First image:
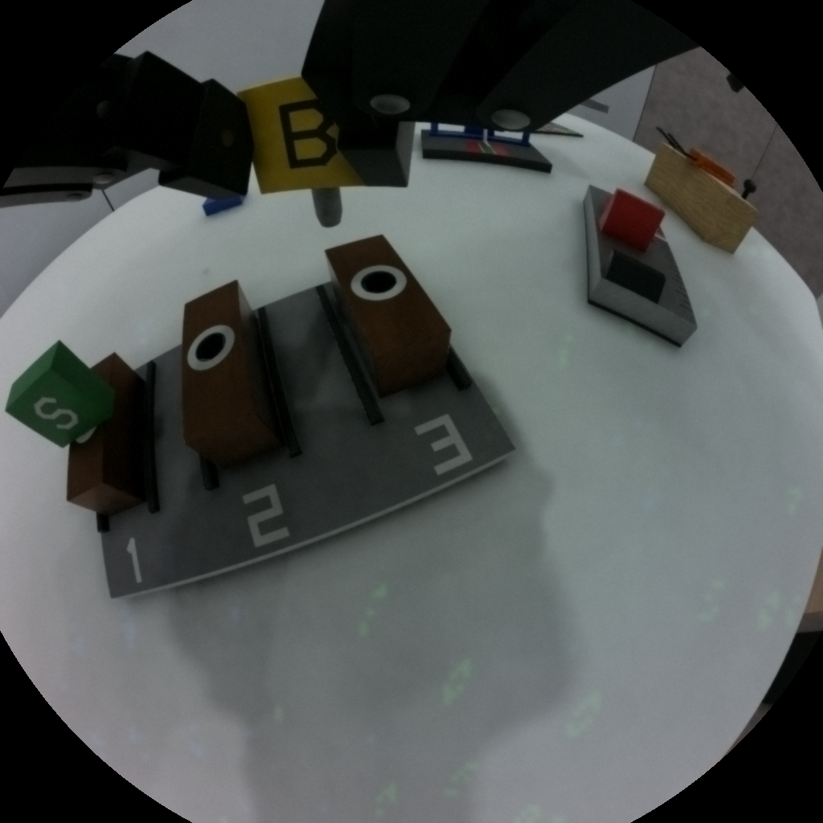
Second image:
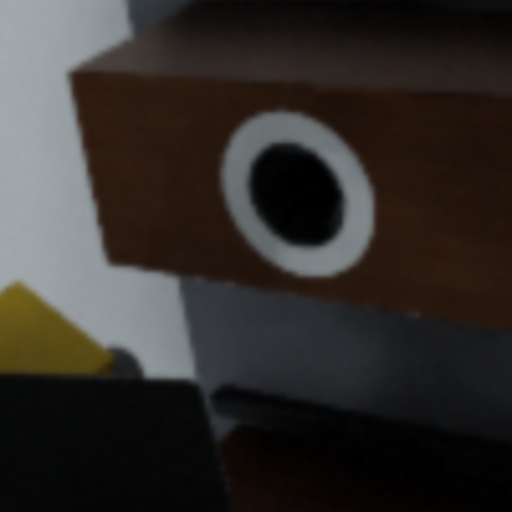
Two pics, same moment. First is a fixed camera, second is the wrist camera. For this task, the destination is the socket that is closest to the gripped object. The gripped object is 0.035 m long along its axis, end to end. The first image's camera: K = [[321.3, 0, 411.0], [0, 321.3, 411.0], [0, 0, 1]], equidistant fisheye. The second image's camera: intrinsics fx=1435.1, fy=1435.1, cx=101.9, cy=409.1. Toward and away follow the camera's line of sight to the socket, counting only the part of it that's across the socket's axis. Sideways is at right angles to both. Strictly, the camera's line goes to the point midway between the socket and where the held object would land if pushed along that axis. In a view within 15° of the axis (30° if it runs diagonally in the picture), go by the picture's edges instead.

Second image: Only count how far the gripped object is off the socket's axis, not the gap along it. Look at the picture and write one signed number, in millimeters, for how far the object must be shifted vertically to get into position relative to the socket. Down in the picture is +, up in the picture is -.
-2.7 mm

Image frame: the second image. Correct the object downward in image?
No

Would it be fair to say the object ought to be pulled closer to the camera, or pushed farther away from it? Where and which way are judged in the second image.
pulled

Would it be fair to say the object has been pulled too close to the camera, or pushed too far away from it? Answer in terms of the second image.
pushed
